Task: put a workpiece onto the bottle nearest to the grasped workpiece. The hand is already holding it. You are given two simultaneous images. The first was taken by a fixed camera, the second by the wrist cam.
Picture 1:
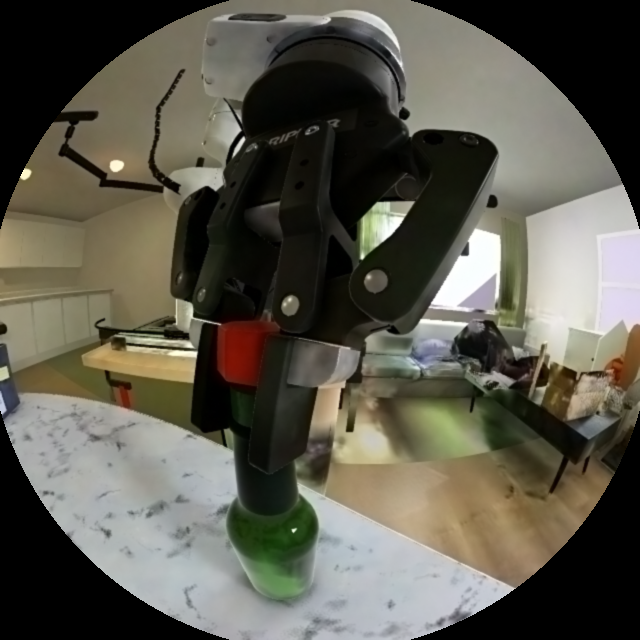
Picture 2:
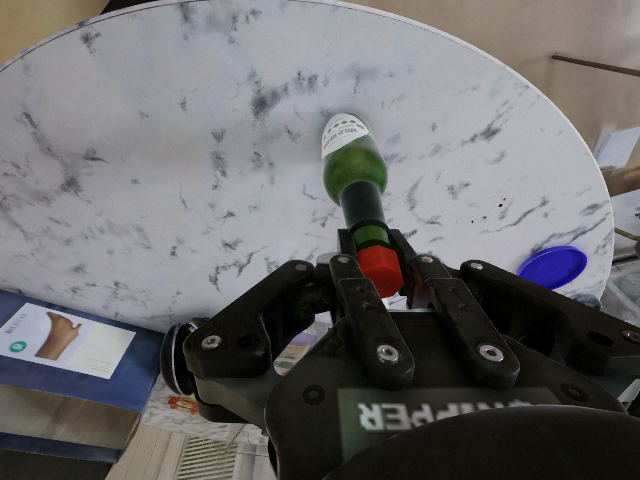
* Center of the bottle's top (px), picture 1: [259, 382]
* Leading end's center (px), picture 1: [256, 370]
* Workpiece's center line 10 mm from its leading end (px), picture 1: [256, 339]
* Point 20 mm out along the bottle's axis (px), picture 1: [259, 322]
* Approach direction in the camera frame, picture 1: [-0.06, 0.99, 0.13]
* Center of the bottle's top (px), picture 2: [372, 254]
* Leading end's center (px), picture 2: [374, 263]
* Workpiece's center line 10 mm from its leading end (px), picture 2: [377, 277]
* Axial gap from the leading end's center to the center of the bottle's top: 4.8 mm
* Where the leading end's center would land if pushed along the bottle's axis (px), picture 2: [373, 257]
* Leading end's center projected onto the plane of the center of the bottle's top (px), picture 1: [256, 384]
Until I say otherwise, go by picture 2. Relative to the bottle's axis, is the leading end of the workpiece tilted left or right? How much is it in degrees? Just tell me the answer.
0°
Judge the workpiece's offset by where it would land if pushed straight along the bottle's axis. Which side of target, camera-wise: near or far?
Far.
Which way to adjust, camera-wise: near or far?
Near.
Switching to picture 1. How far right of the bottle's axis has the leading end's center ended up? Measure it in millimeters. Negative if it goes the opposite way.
-1.1
